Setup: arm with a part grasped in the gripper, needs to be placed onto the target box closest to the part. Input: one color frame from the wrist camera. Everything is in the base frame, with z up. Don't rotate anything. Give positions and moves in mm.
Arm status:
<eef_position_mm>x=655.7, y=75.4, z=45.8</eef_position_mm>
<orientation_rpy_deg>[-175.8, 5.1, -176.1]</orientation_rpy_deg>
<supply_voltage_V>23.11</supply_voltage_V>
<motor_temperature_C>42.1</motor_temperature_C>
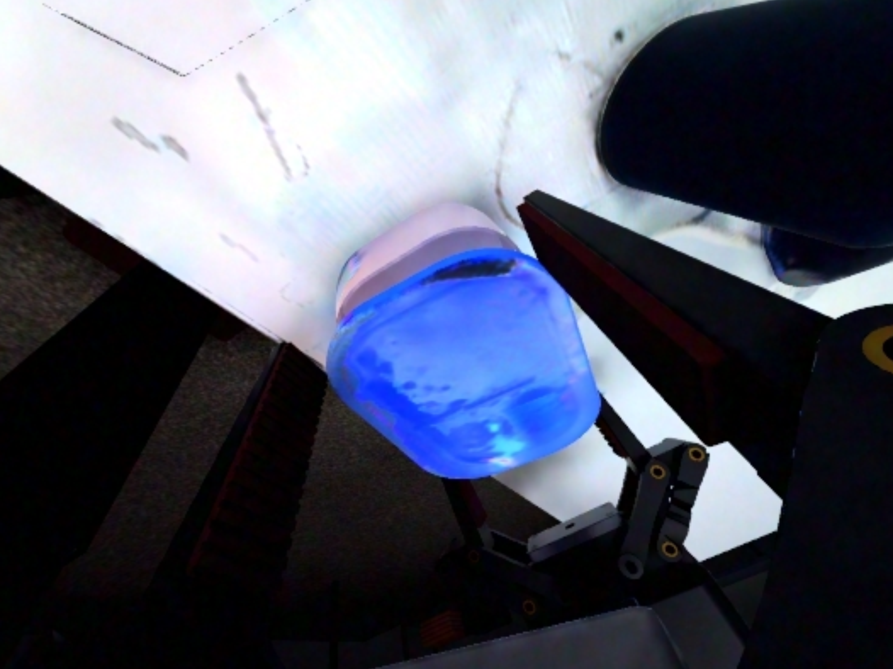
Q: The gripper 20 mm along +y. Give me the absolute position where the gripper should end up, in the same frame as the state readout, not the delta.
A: x=655.7, y=95.4, z=45.8
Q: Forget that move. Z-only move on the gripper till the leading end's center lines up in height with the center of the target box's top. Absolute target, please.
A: x=655.7, y=75.4, z=21.1
